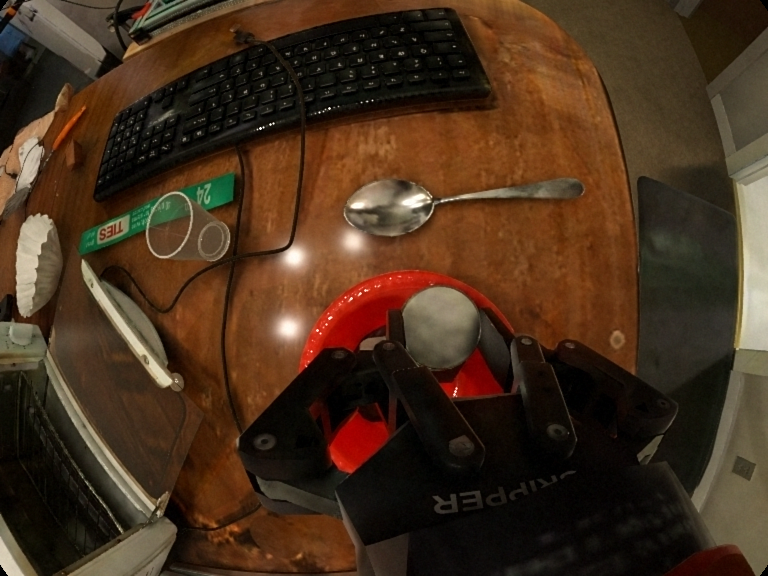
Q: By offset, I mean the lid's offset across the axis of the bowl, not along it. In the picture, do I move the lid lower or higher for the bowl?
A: Move it lower in the picture.
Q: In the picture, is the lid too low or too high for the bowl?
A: It's too high in the picture.
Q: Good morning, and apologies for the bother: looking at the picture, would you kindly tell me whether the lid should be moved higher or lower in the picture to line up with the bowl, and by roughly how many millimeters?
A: Lower, by 39.7 mm
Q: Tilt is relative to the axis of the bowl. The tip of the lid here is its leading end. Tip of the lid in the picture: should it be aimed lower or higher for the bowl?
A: higher
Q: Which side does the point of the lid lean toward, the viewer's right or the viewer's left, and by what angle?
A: The viewer's left, 8°
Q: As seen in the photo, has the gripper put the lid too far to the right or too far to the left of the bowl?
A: It has put it too far to the right.
